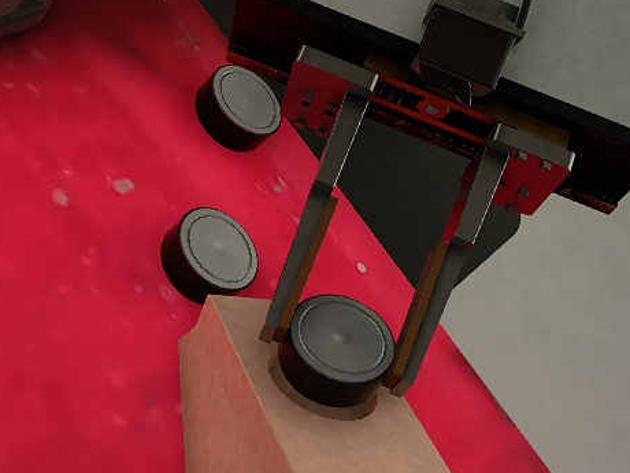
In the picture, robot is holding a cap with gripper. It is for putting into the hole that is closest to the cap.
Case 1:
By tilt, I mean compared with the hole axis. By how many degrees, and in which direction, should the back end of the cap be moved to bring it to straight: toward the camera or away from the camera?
17°, away from the camera
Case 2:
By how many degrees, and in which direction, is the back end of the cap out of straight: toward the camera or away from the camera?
17°, toward the camera
